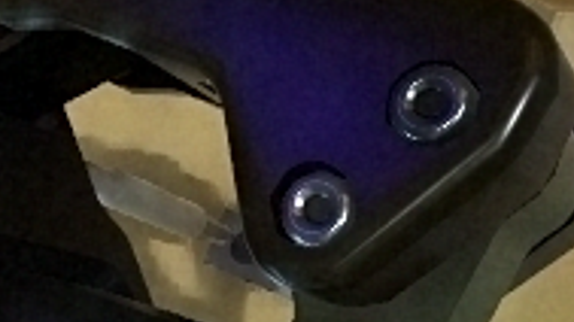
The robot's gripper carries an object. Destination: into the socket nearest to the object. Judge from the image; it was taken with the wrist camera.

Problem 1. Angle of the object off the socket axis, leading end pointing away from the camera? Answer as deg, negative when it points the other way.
-8
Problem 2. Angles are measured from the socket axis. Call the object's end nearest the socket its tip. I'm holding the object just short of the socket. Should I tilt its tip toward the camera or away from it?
Away from the camera.
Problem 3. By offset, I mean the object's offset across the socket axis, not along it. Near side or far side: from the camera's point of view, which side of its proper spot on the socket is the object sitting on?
Near side
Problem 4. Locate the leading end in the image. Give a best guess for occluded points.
(231, 239)
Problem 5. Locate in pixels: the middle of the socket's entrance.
(246, 247)
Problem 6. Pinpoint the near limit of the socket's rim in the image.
(260, 254)
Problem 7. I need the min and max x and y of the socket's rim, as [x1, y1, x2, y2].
[230, 231, 262, 264]
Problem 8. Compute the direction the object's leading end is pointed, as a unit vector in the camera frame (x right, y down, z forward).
[0.61, 0.28, 0.74]
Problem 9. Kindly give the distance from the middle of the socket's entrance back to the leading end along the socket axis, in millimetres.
17.6 mm
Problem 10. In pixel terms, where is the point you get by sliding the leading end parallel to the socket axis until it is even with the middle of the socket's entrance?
(253, 248)
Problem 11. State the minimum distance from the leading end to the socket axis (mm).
2.3 mm
